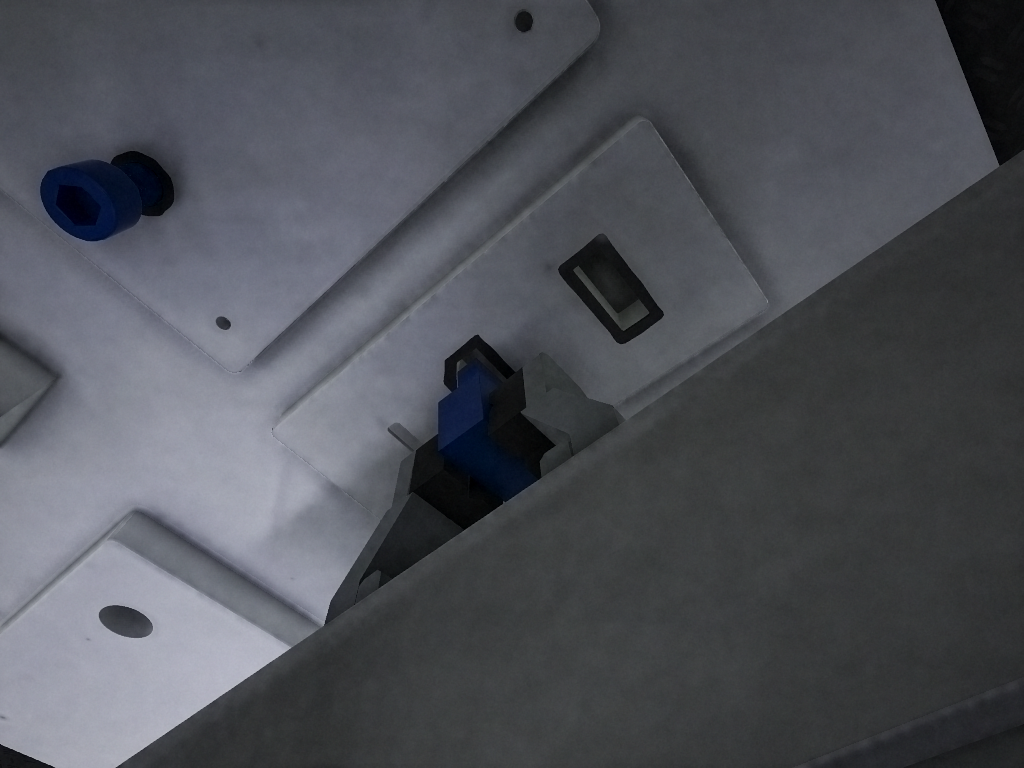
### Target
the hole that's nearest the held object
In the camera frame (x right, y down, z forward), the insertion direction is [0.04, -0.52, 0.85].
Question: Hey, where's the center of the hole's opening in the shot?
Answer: (486, 385)
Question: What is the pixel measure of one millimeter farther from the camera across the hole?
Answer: 3.5
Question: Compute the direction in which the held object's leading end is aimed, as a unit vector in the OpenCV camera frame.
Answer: [-0.11, -0.58, 0.81]
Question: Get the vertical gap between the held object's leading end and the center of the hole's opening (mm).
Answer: 1.6
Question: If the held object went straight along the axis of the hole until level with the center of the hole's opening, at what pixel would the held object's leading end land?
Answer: (487, 384)
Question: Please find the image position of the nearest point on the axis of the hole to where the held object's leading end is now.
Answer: (486, 389)
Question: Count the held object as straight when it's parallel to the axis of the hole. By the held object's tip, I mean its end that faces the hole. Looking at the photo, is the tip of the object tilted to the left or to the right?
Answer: To the left.
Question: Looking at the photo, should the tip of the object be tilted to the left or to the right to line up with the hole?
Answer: To the right.
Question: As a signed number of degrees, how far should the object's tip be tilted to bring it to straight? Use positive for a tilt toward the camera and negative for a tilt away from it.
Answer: -3.2°
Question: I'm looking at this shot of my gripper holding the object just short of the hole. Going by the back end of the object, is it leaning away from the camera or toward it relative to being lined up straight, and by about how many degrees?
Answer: Away from the camera, 3.2°
